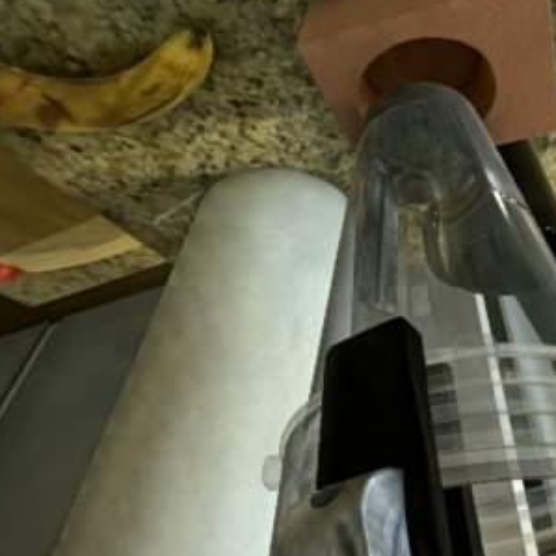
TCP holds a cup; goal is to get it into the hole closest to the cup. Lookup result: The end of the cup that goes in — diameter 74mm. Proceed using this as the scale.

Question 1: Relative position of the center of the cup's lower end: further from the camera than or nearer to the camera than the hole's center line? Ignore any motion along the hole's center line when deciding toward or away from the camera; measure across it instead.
Further
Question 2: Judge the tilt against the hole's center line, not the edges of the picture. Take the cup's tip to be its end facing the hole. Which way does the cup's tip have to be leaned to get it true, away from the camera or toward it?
Toward
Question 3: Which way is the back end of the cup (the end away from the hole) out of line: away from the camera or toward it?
Toward it
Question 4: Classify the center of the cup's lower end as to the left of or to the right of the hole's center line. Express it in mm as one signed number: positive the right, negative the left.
-7
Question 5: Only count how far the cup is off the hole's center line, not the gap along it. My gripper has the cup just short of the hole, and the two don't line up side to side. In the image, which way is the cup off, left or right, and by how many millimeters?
Left, 7 mm
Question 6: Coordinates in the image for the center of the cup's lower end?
[419, 130]
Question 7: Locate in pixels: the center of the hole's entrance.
[426, 97]
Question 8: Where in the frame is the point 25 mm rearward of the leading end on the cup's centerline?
[423, 160]
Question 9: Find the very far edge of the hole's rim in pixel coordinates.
[433, 146]
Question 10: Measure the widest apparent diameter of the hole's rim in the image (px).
141
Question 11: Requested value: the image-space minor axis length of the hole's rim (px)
108
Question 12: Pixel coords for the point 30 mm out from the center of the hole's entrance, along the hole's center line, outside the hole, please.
[432, 134]
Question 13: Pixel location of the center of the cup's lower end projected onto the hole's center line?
[427, 104]
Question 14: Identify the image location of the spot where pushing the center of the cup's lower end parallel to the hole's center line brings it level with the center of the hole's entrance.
[418, 123]
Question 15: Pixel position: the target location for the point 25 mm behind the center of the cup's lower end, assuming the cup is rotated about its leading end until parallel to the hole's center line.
[423, 163]
